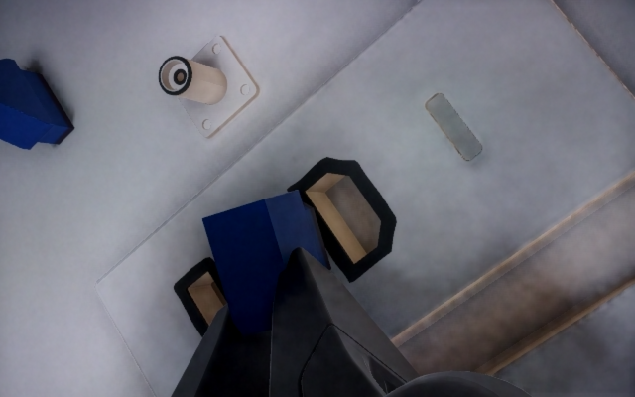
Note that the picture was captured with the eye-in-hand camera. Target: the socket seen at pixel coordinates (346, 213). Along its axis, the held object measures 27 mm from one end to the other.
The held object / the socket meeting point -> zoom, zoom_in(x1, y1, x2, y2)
zoom_in(210, 177, 430, 397)
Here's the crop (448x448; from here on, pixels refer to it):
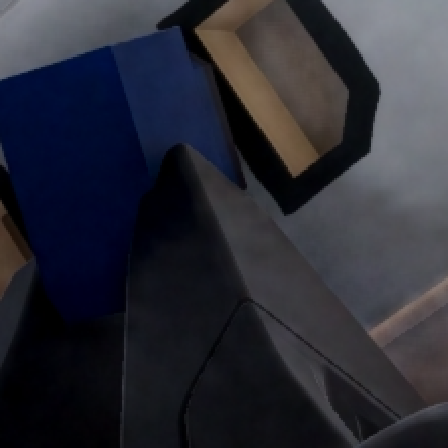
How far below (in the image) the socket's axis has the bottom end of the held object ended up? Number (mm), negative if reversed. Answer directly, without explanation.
5.5
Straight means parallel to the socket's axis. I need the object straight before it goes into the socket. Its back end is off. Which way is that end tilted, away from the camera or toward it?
Toward the camera.
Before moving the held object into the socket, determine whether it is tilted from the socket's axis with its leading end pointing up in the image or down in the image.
Up
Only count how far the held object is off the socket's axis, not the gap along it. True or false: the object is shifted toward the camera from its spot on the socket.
False
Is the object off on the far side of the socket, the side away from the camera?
Yes
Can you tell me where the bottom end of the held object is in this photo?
(192, 135)
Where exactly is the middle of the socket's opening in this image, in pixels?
(277, 74)
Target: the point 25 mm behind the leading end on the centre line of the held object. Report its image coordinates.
(90, 184)
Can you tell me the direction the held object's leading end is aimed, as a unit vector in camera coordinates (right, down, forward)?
[0.32, -0.10, 0.94]
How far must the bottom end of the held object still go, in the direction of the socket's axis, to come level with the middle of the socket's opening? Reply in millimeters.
3.5 mm
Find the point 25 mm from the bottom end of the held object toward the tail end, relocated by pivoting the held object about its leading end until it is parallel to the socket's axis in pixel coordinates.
(68, 149)
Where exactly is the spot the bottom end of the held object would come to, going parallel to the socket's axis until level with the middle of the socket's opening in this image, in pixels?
(206, 133)
